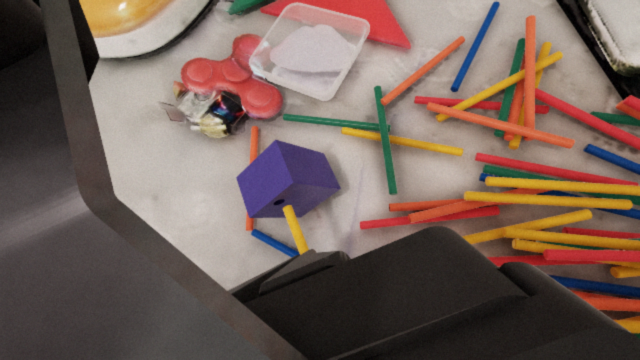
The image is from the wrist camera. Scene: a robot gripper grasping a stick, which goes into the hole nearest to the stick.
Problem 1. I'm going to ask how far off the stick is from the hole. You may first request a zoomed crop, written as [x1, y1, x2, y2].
[240, 160, 340, 260]
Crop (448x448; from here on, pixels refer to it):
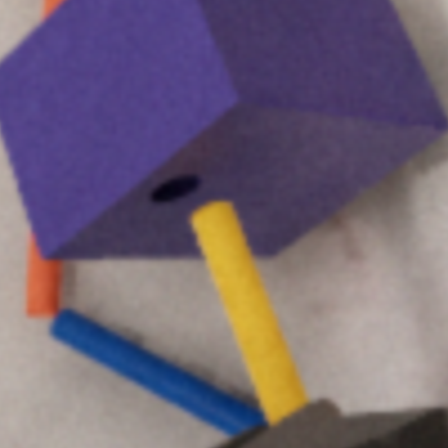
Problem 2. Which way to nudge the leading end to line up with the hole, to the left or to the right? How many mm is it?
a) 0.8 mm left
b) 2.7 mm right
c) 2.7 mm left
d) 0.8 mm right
c
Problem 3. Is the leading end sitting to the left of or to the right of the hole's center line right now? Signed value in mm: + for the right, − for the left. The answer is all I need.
+2.7
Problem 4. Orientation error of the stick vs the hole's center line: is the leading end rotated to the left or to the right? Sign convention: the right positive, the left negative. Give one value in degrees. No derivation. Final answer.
0
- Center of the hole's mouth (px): [176, 189]
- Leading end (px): [210, 209]
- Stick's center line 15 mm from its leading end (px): [258, 333]
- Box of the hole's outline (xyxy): [150, 175, 201, 202]
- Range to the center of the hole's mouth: 15.2 cm
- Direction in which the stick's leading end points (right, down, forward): [-0.38, -0.86, 0.33]
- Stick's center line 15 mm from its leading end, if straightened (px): [257, 331]
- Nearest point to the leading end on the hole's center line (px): [189, 223]
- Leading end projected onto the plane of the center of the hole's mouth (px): [196, 174]
